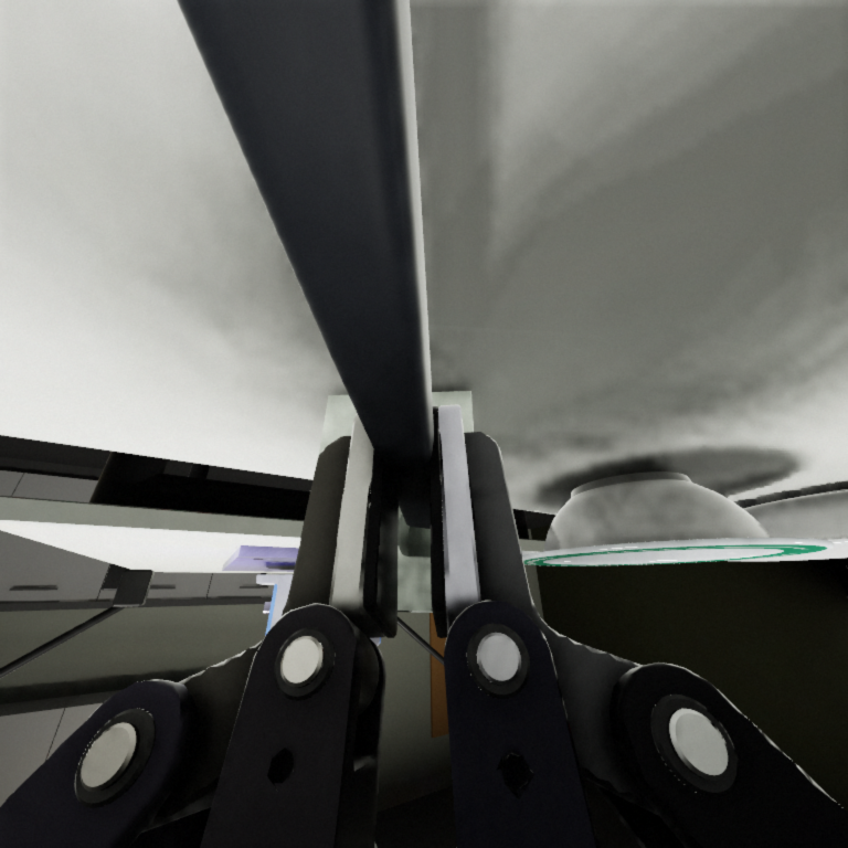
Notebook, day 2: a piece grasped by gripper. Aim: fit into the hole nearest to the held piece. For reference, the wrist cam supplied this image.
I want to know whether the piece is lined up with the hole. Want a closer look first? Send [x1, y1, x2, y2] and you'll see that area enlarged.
[350, 450, 510, 610]
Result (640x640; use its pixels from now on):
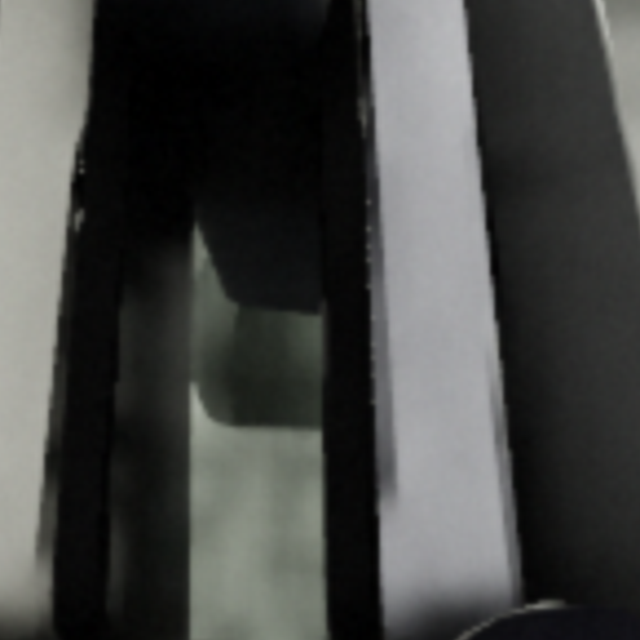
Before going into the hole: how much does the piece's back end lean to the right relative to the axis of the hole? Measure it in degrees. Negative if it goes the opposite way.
1
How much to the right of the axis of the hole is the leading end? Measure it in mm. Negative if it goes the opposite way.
0.2
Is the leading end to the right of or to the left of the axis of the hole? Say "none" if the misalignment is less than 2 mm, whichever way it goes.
none
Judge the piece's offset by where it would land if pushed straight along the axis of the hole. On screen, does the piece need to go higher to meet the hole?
No
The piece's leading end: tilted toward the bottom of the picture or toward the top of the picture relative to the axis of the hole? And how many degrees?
Down, 5°
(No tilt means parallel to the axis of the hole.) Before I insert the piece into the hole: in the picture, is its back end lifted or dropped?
Lifted
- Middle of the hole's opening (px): (288, 332)
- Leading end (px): (287, 255)
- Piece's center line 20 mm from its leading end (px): (264, 157)
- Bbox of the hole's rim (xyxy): [194, 241, 382, 429]
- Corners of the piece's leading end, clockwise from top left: (234, 193), (354, 203), (343, 320), (219, 309)
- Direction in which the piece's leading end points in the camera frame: [0.07, 0.53, 0.85]
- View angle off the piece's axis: 17°
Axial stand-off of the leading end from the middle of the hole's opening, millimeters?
Hard to tell when looking along the axis: probably 0 to 4 mm. A side view would help.
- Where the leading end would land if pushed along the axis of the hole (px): (290, 262)
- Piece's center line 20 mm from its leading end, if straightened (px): (256, 188)
